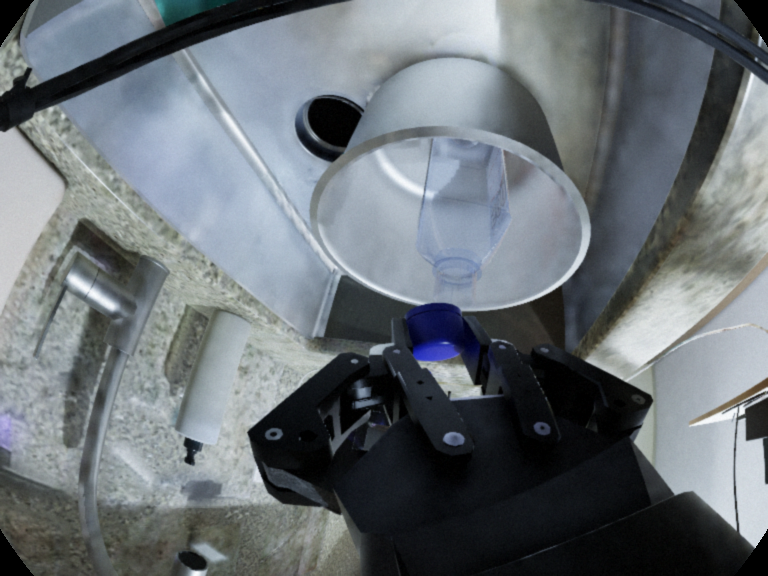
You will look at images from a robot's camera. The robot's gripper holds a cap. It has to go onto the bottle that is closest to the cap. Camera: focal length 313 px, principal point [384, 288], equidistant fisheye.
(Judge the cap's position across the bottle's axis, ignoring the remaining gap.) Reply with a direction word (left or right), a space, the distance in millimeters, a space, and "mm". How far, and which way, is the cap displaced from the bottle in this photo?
left 11.2 mm
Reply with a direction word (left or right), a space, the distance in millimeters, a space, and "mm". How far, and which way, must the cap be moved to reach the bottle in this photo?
right 11.2 mm
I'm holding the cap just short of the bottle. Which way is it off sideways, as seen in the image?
Left.
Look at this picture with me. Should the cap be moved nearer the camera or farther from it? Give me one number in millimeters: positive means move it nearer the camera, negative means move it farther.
-10.6 mm
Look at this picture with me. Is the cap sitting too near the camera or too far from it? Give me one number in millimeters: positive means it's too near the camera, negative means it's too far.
+10.6 mm
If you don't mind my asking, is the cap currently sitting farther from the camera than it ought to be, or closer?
closer
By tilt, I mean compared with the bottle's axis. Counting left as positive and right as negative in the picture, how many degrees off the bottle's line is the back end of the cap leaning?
-13°
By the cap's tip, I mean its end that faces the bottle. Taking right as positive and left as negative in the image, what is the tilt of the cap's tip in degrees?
-13°
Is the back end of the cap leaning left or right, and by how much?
Right, 13°
